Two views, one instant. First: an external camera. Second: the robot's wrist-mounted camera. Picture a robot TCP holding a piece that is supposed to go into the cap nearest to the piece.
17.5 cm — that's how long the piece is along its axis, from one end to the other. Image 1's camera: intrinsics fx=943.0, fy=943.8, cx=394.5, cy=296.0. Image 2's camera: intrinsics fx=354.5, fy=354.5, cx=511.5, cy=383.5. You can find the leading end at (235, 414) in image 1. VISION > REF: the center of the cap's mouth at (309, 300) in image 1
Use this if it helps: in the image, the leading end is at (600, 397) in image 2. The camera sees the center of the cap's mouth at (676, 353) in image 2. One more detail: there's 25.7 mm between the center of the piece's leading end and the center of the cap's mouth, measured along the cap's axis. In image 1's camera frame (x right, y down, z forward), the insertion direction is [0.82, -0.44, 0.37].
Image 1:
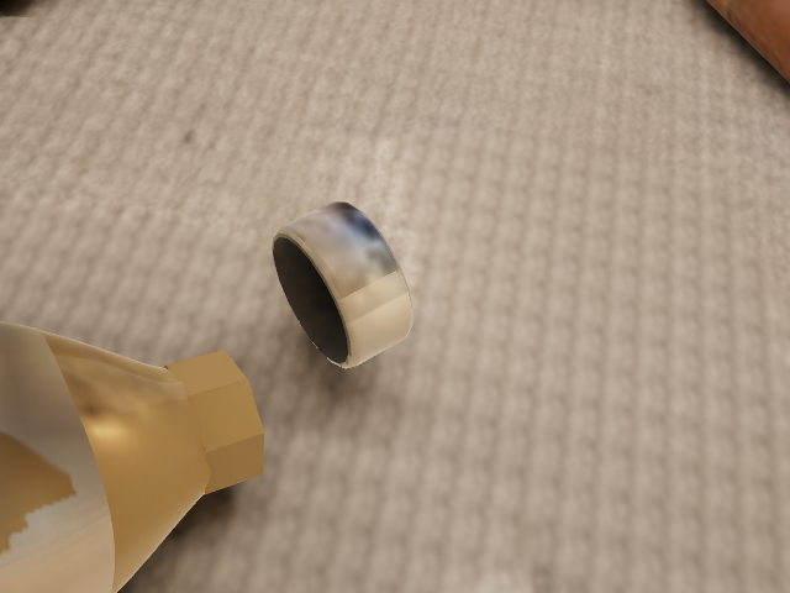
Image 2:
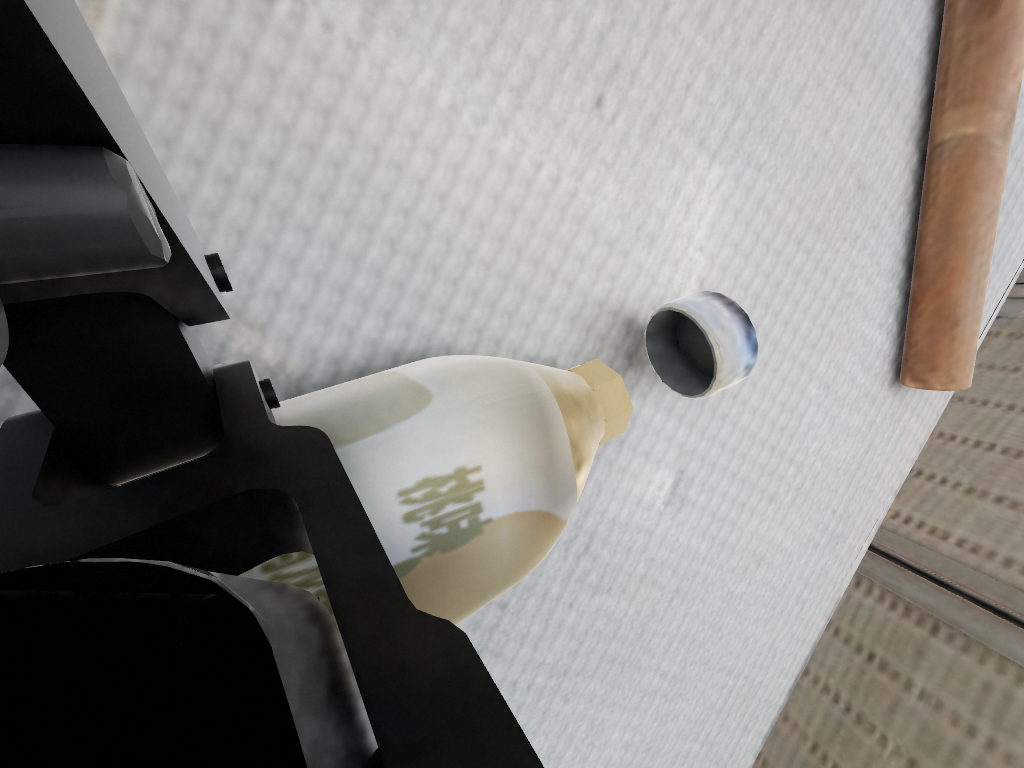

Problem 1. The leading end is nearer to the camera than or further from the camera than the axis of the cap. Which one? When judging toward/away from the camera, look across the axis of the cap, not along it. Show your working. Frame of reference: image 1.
Image 1: leading end at (235, 414), cap at (309, 300)
Image 2: leading end at (600, 397), cap at (676, 353)
Let g be the gap along the axis, d the offset away from image 1's camera, and s the offset downward in image 1
s ≈ 14.5 mm
In image 1 it looks 26.2 mm out along the axis: 0.96 g + 0.29 d - 0.01 s = 26.2
In image 2 it looks 3.9 mm across the axis (down is positive): -0.79 d + 0.61 s = 3.9
Solving: g = 25.6 mm, d = 6.3 mm
Answer: further
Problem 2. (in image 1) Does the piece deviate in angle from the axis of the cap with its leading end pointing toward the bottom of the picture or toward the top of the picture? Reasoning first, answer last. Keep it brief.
Leading end at (235, 414)
30 mm back along its center line: (100, 457)
If it were straight, that would be at (108, 484)
The difference has a component of 28.3 px toward the top of the picture
At about 4.82 px/mm, that's 28.3 / 4.82 = 5.9 mm
Its rear end leans asin(5.9 / 30) = 11° that way, so its leading end points toward the bottom of the picture
Answer: down
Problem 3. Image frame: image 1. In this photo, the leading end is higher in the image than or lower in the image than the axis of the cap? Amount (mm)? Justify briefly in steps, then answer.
Leading end at (235, 414), cap at (309, 300)
Gap along the axis ≈ 25.7 mm
Pushed straight in, it lands at (333, 360)
Its miss has a component of 63.8 px toward the bottom of the picture
Scale that way ≈ 4.39 px/mm
Offset = 63.8 / 4.39 = 14.5 mm
Answer: lower, 14.5 mm
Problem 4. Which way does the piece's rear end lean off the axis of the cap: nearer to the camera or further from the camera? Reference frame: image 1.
nearer
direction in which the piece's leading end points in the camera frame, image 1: [0.83, -0.22, 0.51]
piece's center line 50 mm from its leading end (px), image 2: (485, 450)
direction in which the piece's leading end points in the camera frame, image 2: [0.83, -0.31, 0.45]
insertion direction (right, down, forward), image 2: [0.91, -0.36, 0.21]
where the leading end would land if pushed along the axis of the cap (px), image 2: (656, 372)
